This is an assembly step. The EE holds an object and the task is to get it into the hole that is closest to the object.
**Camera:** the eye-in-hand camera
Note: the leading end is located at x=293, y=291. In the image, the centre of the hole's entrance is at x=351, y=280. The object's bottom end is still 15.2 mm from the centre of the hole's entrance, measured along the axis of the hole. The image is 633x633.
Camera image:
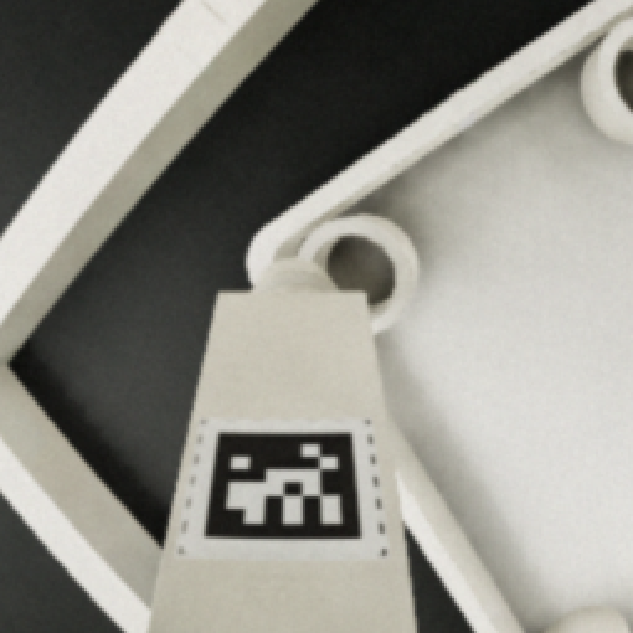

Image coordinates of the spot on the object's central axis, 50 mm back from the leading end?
x=290, y=428
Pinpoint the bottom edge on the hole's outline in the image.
x=350, y=324
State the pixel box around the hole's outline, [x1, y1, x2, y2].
[308, 234, 396, 324]
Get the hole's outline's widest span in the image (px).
91 px
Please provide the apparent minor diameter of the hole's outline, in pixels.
87 px
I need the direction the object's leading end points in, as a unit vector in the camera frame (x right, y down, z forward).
[0.06, -0.48, 0.87]
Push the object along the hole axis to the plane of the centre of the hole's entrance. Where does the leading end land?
x=308, y=283
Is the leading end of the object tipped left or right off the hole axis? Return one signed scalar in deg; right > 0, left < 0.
-14
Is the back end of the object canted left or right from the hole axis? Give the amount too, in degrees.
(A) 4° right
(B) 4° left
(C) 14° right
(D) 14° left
C
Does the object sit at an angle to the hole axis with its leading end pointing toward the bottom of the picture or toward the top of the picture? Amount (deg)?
Up, 21°
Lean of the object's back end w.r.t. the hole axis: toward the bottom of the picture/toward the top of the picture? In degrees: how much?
Down, 21°
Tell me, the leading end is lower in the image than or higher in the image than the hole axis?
Lower
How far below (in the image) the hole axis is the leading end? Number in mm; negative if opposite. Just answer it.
1.5
